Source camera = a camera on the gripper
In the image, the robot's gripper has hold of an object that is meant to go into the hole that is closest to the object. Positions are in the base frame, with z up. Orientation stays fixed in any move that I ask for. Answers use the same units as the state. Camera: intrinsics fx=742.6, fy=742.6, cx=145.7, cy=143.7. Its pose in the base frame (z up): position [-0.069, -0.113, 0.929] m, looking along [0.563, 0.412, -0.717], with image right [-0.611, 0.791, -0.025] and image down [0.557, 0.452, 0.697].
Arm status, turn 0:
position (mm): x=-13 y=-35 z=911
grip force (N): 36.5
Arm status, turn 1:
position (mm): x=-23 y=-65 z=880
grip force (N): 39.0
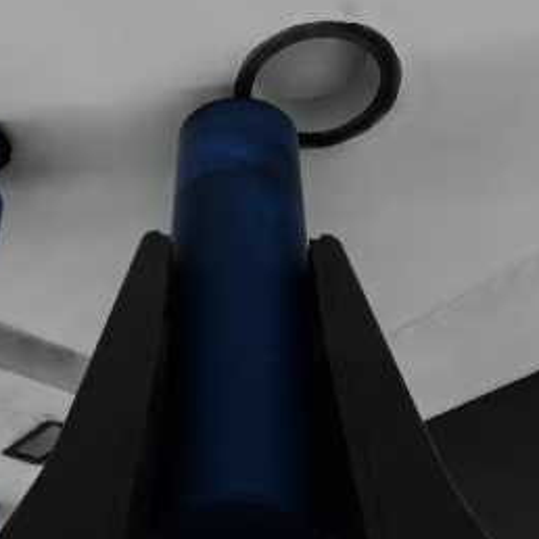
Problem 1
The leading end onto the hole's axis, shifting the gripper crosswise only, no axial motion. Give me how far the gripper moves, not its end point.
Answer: x=-10 y=5 z=0
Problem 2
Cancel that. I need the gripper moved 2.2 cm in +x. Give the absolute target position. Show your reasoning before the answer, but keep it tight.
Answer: Now at x=-23 y=-65 z=880
Move by x=22 y=0 z=0
x: -23 + 22 = -1
y: -65 + 0 = -65
z: 880 + 0 = 880
=> x=-1 y=-65 z=880
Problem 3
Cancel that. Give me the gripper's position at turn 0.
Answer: x=-13 y=-35 z=911
